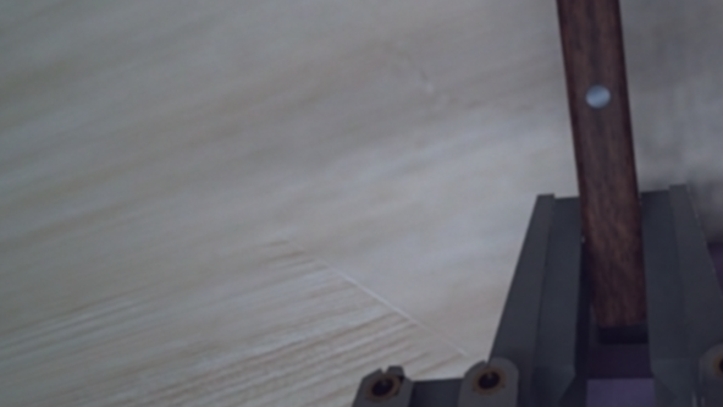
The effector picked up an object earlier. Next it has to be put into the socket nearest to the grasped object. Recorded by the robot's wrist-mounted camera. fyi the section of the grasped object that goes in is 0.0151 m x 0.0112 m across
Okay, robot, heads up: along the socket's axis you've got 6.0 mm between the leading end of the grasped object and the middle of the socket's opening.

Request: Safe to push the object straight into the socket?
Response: Not yet. Turn the object 7° clockwise, as seen from its back end. Move the object 1.2 mm right and 4.3 mm away from the camera. Then guide it straight in.

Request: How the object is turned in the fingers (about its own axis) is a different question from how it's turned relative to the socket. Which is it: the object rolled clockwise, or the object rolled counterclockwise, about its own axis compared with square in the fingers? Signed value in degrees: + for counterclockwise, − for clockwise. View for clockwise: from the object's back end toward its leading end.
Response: 3

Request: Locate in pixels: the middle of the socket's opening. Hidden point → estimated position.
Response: (628,327)

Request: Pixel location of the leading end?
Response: (622,318)

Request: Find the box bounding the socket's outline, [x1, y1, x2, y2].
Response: [591, 311, 662, 345]

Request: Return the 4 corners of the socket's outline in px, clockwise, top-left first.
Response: (597,313), (662,311), (661,343), (591,345)

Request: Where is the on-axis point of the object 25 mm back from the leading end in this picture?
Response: (613,233)

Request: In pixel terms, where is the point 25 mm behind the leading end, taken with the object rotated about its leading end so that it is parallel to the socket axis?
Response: (614,232)

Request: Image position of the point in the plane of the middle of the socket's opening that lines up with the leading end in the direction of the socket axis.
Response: (624,337)

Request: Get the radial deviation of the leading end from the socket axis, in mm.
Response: 4.5
